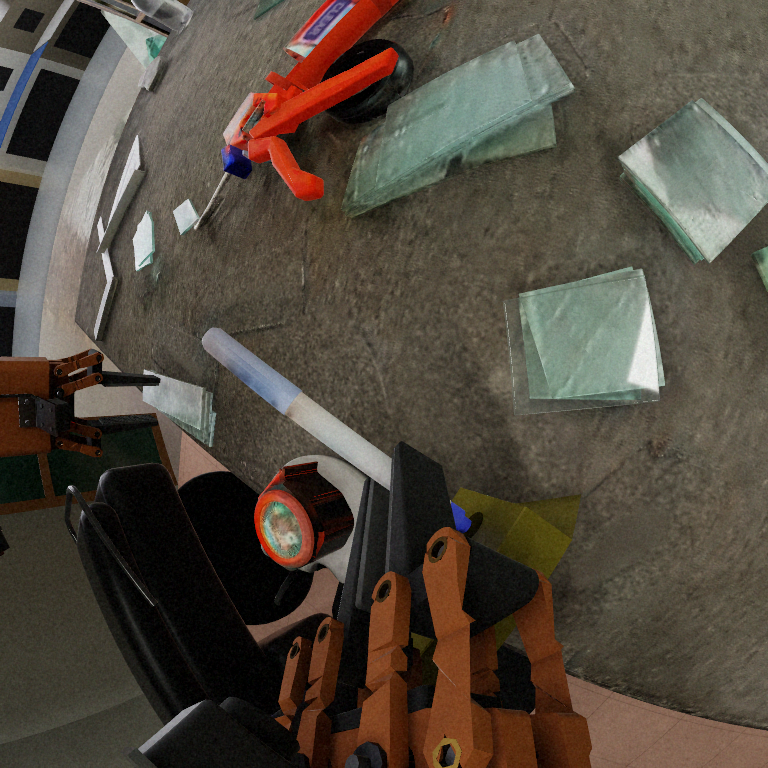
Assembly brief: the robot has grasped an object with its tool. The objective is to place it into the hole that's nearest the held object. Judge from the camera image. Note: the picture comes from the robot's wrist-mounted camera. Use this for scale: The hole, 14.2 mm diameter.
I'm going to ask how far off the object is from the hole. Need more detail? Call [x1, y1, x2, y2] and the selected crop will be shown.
[410, 480, 510, 580]
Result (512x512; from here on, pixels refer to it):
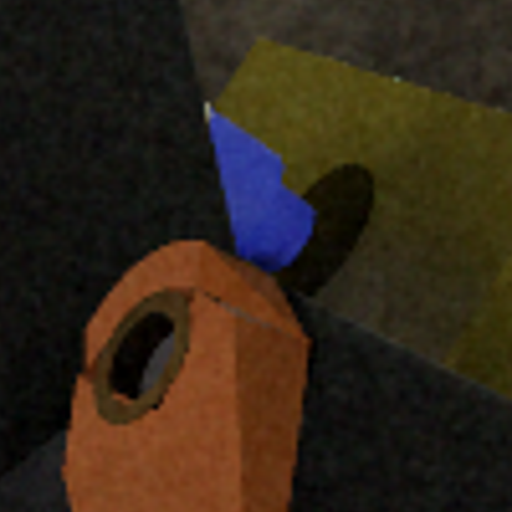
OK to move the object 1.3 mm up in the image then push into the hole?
Yes. It's already straight, so go ahead.
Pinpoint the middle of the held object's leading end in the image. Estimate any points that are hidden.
[287, 238]
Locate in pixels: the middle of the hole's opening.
[314, 236]
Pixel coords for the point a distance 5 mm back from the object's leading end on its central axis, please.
[242, 208]
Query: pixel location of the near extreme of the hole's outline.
[348, 258]
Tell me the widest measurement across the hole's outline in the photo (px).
175 px
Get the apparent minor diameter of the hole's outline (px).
76 px
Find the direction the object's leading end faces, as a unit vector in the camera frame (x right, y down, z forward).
[0.80, 0.60, 0.06]
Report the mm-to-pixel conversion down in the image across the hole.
12.2
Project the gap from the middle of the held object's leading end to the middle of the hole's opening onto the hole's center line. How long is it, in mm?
1.5 mm
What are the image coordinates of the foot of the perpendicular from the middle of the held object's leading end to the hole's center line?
[301, 227]
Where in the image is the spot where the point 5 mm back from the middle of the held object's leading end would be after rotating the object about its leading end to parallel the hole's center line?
[242, 208]
